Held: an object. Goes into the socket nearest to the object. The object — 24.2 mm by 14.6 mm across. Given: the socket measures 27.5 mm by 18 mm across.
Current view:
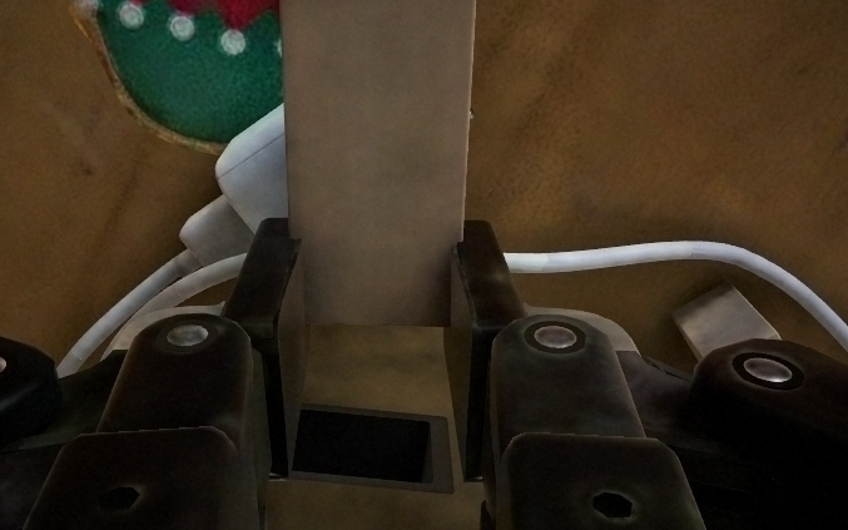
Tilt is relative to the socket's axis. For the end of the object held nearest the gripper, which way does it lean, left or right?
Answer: left
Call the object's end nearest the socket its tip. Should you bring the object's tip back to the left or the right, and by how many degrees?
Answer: The left, 5°
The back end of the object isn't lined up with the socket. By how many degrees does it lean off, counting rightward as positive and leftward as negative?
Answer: -5°
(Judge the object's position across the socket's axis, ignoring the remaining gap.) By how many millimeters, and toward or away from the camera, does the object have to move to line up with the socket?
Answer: 2.4 mm away from the camera.
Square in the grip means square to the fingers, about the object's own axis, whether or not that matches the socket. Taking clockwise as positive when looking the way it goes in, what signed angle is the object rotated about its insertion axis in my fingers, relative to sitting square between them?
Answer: 3°
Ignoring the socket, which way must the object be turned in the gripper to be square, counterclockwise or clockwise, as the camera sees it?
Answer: It must be turned counterclockwise in the gripper.
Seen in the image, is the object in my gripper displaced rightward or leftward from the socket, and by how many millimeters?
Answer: Rightward, 1.7 mm
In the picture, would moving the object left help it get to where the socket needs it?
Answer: Yes
